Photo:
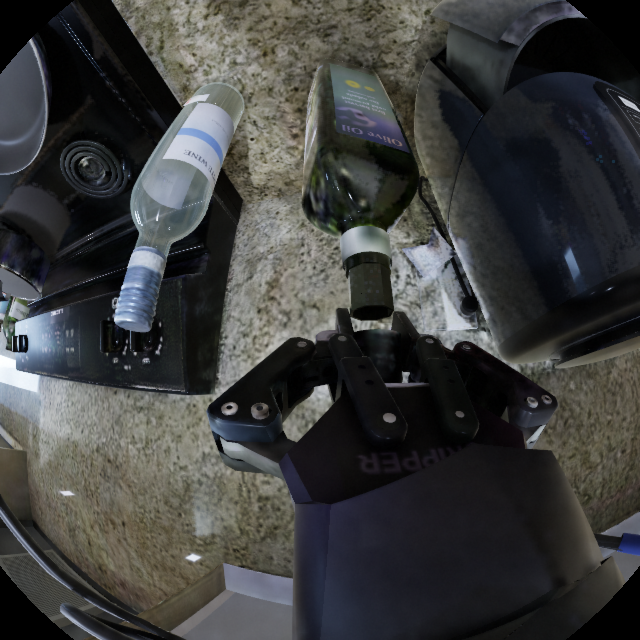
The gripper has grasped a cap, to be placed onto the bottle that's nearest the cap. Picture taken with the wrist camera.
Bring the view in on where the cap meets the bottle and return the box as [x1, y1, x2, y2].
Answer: [320, 280, 420, 380]
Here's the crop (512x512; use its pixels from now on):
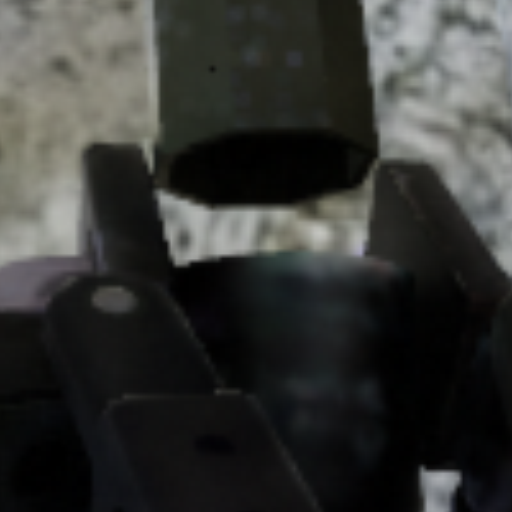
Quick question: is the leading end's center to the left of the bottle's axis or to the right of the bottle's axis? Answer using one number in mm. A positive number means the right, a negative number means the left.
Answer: 0.6
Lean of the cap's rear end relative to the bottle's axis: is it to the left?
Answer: yes
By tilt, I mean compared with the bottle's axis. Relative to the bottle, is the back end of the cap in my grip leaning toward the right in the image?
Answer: No
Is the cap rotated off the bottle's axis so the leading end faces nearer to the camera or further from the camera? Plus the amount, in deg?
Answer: 2.6 degrees nearer
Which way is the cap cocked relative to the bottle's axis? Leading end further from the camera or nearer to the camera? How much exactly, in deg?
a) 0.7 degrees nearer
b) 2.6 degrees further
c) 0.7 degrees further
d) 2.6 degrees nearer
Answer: d
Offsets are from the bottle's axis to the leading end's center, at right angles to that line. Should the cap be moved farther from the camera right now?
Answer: No
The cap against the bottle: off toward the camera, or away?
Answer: away
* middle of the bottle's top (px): [265, 171]
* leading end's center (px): [278, 287]
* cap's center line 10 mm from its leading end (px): [281, 375]
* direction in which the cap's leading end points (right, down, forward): [0.02, -0.95, 0.30]
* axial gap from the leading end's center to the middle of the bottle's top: 11.1 mm
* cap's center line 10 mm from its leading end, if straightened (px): [284, 374]
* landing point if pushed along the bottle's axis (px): [272, 195]
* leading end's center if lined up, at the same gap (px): [271, 268]
